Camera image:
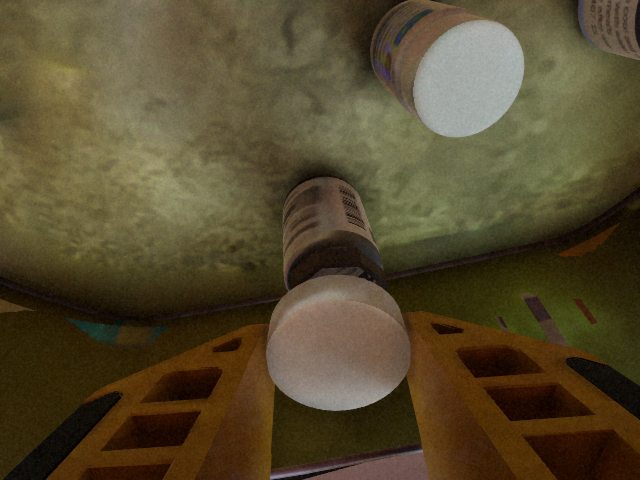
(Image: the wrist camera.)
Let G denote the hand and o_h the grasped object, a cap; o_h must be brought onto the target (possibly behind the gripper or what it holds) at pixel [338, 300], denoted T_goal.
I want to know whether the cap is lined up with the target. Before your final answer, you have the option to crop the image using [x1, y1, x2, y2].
[220, 180, 420, 380]
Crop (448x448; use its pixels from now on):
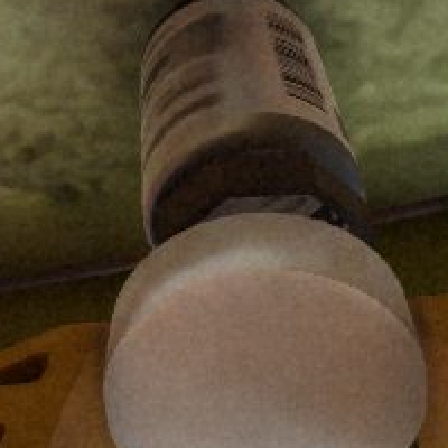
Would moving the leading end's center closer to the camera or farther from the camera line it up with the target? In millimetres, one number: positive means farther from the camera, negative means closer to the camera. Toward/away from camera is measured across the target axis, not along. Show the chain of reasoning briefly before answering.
Leading end at (260, 336), target at (265, 270)
Gap along the axis ≈ 11.4 mm
Pushed straight on, it lands at (249, 266)
Its miss has a component of 6.1 px closer to the camera
Scale that way ≈ 6.03 px/mm
Offset = 6.1 / 6.03 = 1.0 mm
Final answer: 1.0
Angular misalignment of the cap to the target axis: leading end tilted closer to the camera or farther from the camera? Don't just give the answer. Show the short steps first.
If it were straight, the cap would be seen about 48° from end-on
It's seen about 40° from end-on
Its rear end leans 48 - 40 = 8° closer to the camera, so its leading end points farther from the camera
Final answer: Farther
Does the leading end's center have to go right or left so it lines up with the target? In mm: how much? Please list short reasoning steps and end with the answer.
Leading end at (260, 336), target at (265, 270)
Gap along the axis ≈ 11.4 mm
Pushed straight on, it lands at (249, 266)
Its miss has a component of 15.3 px left
Scale that way ≈ 8.21 px/mm
Offset = 15.3 / 8.21 = 1.9 mm
Final answer: 1.9 mm right
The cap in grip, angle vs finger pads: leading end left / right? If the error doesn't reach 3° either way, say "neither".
neither
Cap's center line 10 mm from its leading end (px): (265, 401)
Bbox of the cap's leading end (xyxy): [112, 210, 409, 445]
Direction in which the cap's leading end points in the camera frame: [-0.01, -0.46, 0.89]
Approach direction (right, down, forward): [-0.08, -0.56, 0.82]
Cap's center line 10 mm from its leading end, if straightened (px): (272, 410)
